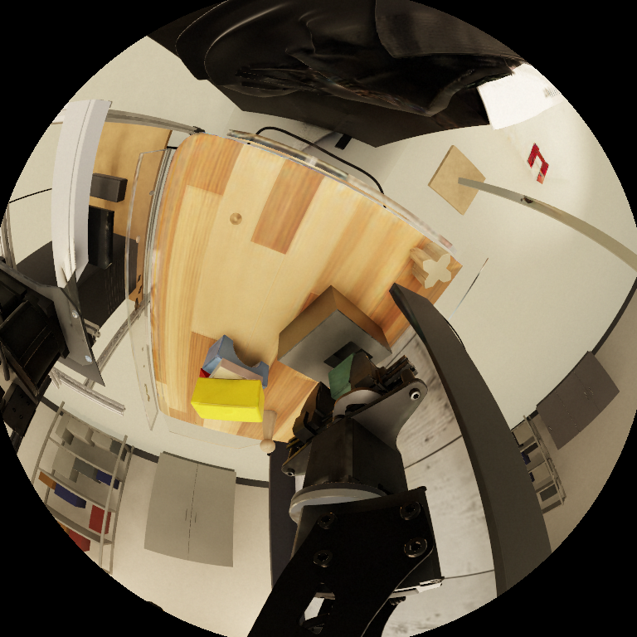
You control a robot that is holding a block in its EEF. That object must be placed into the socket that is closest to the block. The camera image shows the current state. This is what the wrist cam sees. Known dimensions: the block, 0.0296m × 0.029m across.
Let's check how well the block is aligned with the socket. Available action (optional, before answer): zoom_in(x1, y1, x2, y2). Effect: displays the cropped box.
zoom_in(290, 310, 390, 410)
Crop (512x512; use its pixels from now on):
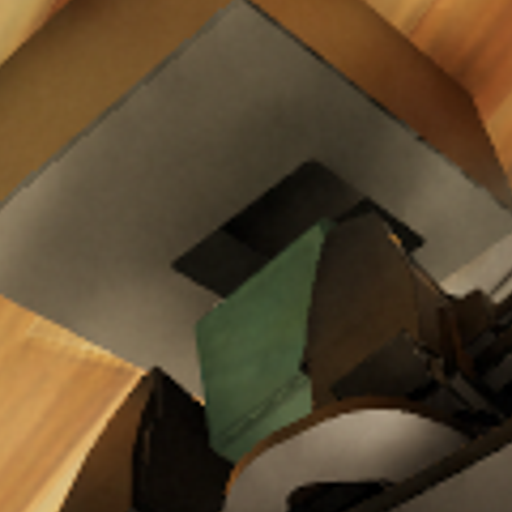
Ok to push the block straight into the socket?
Not yet. Tilt the block's back end 12° to the far side, pivoting on its leading end. Move the block 8.4 mm to the near side. Then push it straight in.
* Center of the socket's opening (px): (300, 254)
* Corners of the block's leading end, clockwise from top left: (189, 323), (323, 210), (434, 304), (304, 405)
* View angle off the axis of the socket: 49°
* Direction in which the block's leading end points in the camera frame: [-0.06, -0.43, 0.90]
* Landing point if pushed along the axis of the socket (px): (307, 286)
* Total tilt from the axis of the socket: 12°
